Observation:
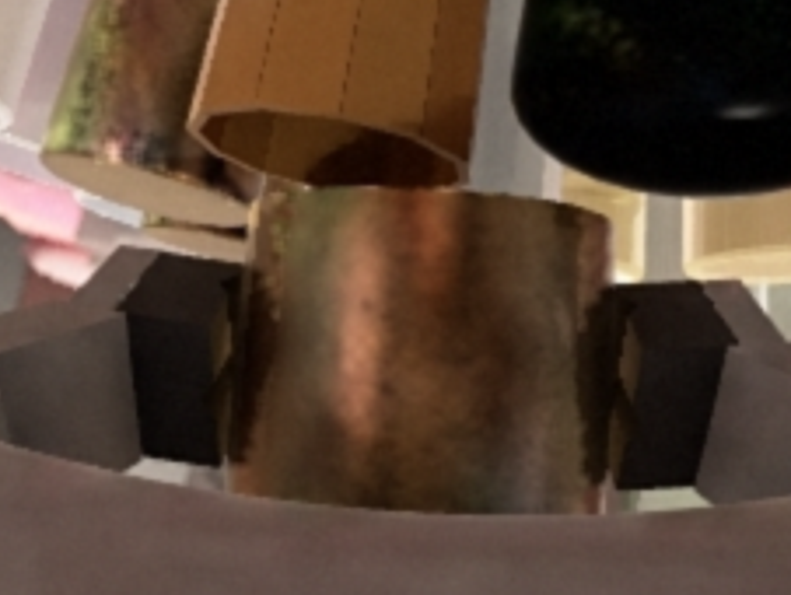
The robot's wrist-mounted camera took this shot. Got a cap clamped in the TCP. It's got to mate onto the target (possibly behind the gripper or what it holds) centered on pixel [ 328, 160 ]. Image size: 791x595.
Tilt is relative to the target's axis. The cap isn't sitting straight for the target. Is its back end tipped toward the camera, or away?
Away

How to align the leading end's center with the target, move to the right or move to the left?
left

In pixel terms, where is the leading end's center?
(432, 225)

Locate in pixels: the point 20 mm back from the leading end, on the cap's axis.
(422, 403)

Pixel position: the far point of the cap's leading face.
(418, 249)

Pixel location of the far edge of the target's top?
(331, 193)

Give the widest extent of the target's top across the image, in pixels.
288

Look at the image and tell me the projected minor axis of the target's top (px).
78

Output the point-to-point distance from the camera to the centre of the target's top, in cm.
9.8 cm

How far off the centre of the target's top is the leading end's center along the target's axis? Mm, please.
6.9 mm

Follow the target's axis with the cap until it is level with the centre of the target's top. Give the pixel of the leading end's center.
(439, 166)
